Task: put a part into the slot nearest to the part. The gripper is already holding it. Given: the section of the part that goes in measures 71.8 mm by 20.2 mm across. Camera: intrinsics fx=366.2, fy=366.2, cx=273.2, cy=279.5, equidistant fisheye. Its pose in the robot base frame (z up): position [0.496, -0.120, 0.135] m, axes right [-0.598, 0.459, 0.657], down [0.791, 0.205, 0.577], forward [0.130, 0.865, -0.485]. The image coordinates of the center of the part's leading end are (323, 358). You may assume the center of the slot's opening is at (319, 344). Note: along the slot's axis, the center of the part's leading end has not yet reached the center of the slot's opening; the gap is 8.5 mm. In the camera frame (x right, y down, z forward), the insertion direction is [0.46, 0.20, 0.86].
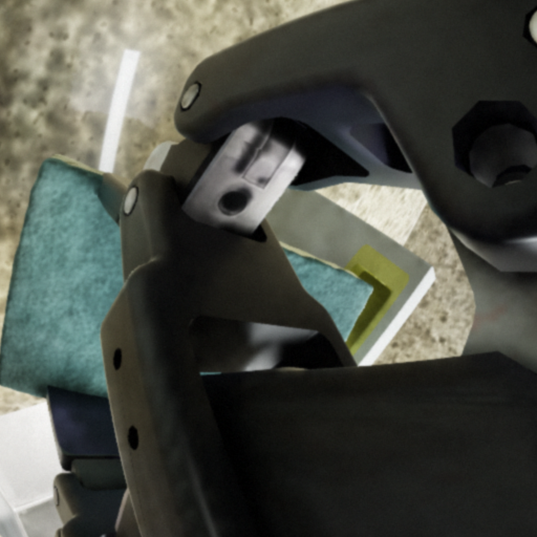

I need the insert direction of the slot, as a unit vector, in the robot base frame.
[0.00, 1.00, 0.00]
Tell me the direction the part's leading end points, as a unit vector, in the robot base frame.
[-0.20, 0.84, 0.50]
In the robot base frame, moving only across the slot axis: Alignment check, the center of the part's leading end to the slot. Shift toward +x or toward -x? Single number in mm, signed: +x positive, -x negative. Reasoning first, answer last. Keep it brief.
Move toward the bottom of the picture ≈ -5.5 mm, along [0.81, 0.00, 0.59]
Move away from the viewer ≈ 5.3 mm, along [0.59, 0.00, -0.81]
x: -5.5 × 0.81 + 5.3 × 0.59 = -1.3 mm
Final answer: -1.3
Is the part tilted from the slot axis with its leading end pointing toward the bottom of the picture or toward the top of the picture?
Down
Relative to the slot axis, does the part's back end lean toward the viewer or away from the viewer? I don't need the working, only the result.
Away
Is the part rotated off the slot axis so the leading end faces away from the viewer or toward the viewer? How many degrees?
Toward, 32°
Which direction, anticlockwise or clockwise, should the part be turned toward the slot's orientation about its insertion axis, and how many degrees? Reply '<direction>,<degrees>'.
clockwise,8
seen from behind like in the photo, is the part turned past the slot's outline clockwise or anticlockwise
anticlockwise
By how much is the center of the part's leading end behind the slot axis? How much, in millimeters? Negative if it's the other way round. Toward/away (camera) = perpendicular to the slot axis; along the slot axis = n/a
-5.3
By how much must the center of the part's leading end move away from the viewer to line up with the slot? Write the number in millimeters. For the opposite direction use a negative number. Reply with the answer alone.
5.3
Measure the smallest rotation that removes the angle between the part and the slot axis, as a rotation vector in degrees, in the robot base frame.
[-30, 0, -12]
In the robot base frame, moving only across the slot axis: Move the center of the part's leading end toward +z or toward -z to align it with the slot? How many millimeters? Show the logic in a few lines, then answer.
Move toward the bottom of the picture ≈ -5.5 mm, along [0.81, 0.00, 0.59]
Move away from the viewer ≈ 5.3 mm, along [0.59, 0.00, -0.81]
z: -5.5 × 0.59 + 5.3 × -0.81 = -7.5 mm
Final answer: -z, 7.5 mm
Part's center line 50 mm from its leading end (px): (208, 328)
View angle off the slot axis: 20°
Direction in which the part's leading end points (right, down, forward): [0.84, 0.30, 0.46]
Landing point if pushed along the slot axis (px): (330, 358)
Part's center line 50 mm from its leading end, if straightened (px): (263, 355)
